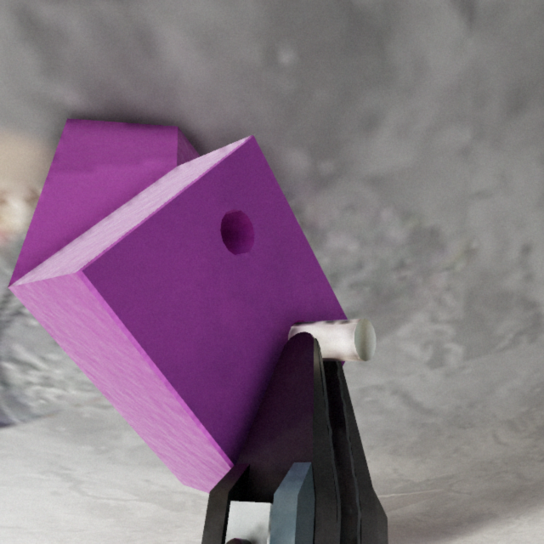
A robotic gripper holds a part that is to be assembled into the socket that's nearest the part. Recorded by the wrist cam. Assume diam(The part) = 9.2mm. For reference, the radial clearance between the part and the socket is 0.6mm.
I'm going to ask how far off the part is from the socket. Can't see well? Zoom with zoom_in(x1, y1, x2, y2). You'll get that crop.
zoom_in(240, 260, 390, 410)
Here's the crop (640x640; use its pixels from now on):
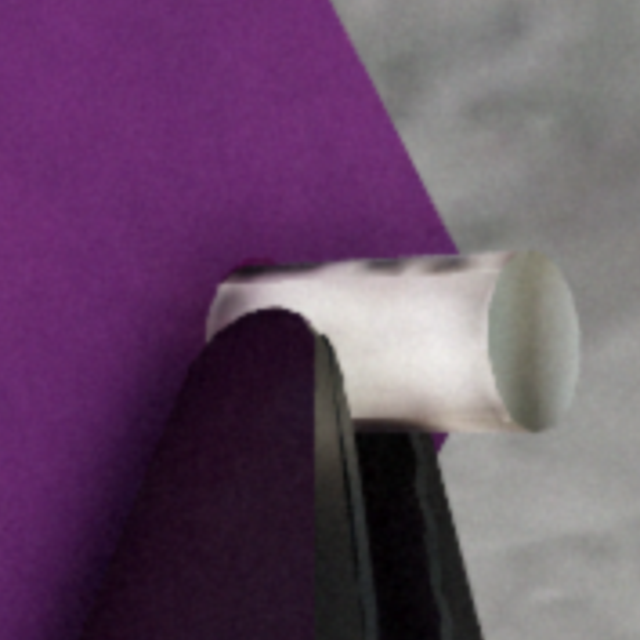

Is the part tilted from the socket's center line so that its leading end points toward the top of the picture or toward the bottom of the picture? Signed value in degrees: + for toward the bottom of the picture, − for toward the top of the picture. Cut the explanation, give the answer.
1

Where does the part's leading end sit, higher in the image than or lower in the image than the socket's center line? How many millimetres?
0 mm

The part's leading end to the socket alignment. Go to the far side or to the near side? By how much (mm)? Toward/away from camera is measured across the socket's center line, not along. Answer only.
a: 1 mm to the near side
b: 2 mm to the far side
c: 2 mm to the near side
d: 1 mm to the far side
b
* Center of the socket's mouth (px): [261, 346]
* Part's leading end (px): [257, 345]
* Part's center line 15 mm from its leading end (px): [488, 341]
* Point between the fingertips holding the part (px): [311, 323]
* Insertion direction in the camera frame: [-0.75, 0.10, 0.65]
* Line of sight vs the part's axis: 52°
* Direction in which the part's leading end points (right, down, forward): [-0.74, 0.12, 0.66]
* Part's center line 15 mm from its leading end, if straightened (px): [491, 345]
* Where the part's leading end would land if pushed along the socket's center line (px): [235, 345]
